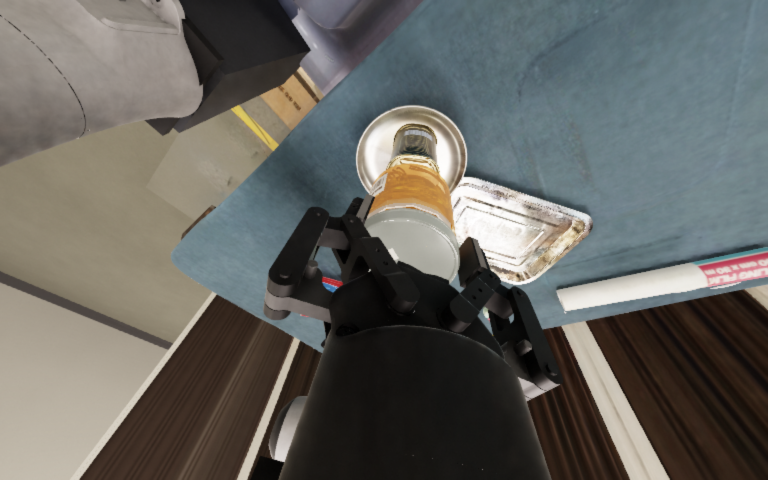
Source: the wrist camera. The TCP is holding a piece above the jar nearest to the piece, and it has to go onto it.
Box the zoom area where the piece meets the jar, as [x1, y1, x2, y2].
[300, 150, 490, 340]
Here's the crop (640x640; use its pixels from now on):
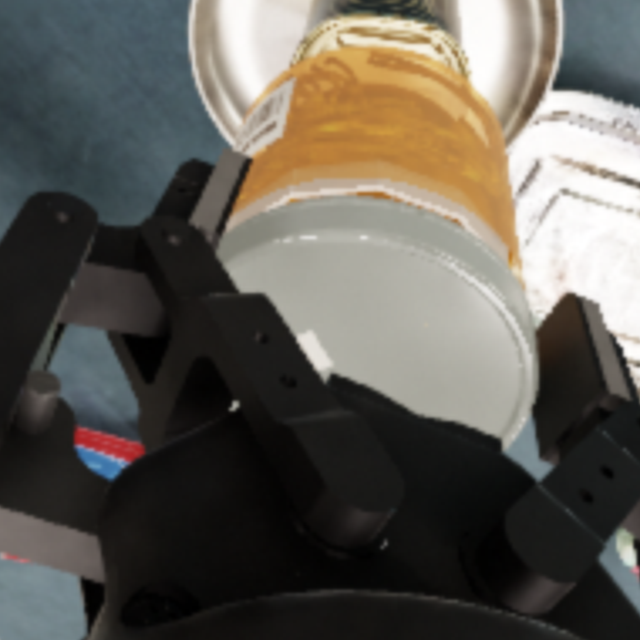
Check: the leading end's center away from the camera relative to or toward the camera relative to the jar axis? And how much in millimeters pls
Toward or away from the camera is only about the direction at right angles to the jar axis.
away, 0.1 mm
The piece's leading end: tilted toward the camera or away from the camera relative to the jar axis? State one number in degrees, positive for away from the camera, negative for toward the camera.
4
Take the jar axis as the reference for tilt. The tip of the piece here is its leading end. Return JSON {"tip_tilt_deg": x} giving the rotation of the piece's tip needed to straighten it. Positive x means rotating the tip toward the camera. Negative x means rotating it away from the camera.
{"tip_tilt_deg": 4}
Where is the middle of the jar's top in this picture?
(356, 313)
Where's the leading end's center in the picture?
(351, 347)
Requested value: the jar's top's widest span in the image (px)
307 px
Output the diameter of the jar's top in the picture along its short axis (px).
225 px
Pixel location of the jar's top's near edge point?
(366, 186)
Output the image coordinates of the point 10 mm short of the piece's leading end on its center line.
(348, 375)
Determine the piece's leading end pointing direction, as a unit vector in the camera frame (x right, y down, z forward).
[0.14, -0.62, 0.77]
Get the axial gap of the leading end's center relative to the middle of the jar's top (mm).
11.8 mm
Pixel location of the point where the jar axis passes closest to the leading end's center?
(353, 347)
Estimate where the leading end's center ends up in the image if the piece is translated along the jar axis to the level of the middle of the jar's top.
(354, 314)
